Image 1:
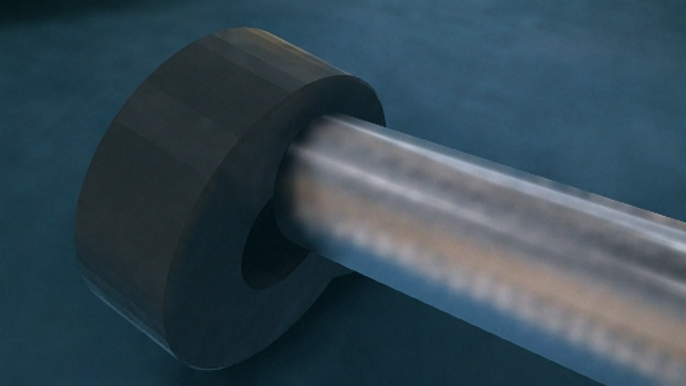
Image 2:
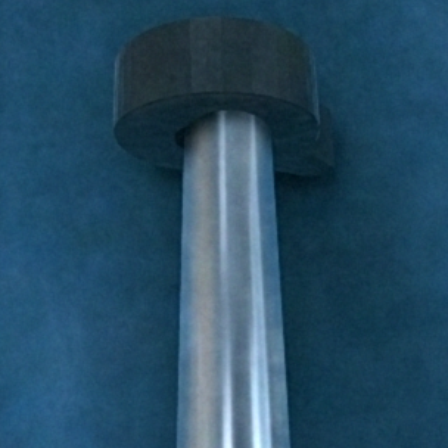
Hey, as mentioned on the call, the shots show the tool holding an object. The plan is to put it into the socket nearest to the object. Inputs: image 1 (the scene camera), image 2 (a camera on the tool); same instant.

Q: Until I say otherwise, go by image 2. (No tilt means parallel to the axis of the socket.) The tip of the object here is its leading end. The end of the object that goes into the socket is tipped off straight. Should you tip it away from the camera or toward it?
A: toward
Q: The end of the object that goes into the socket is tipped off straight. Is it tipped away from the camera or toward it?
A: away
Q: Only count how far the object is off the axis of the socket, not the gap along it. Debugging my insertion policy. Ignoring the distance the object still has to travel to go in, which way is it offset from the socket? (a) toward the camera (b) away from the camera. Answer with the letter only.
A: a
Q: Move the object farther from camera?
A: Yes
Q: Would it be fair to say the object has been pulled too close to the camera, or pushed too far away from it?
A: pulled
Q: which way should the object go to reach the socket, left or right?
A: left
